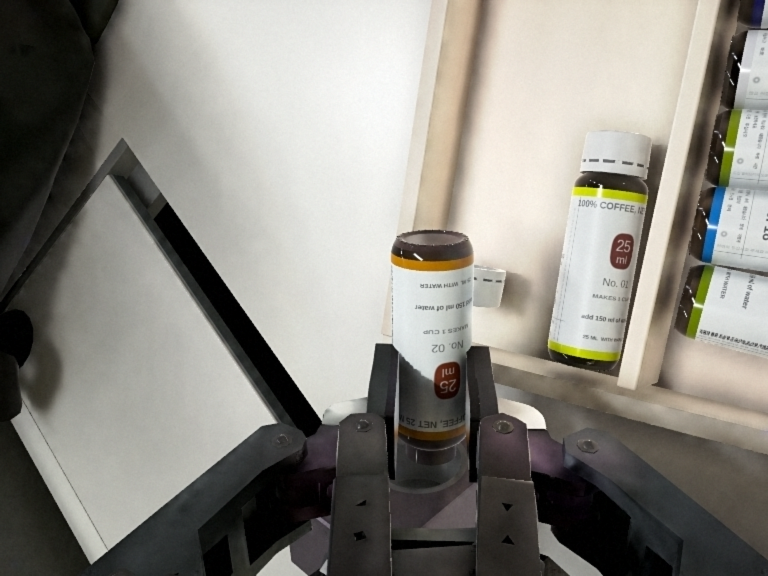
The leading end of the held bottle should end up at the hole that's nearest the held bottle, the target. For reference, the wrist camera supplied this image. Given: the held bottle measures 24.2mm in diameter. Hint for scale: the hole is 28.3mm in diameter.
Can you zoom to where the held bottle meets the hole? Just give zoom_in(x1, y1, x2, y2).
zoom_in(250, 150, 640, 540)
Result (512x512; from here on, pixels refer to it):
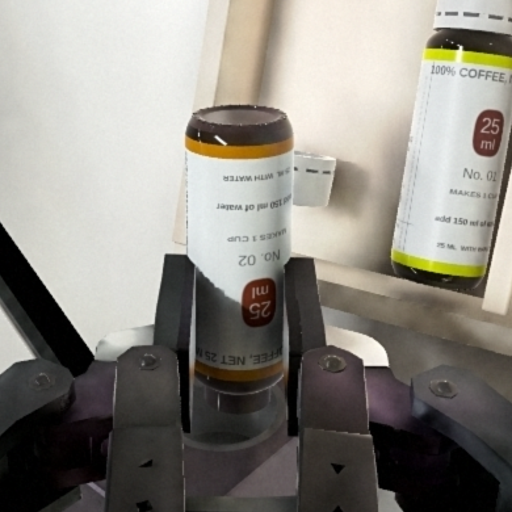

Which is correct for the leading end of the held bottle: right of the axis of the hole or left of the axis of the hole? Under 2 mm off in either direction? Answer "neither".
Right

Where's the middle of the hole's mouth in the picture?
[219, 404]

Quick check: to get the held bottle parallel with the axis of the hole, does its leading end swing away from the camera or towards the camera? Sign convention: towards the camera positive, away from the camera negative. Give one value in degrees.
-9

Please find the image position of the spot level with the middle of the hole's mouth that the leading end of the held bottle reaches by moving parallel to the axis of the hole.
[237, 409]

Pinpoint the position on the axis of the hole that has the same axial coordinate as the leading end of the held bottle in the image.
[219, 391]

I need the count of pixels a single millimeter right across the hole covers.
4.1

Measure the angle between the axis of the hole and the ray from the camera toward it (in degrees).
50

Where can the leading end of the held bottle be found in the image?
[237, 396]

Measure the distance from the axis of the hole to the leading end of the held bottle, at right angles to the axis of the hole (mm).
4.7
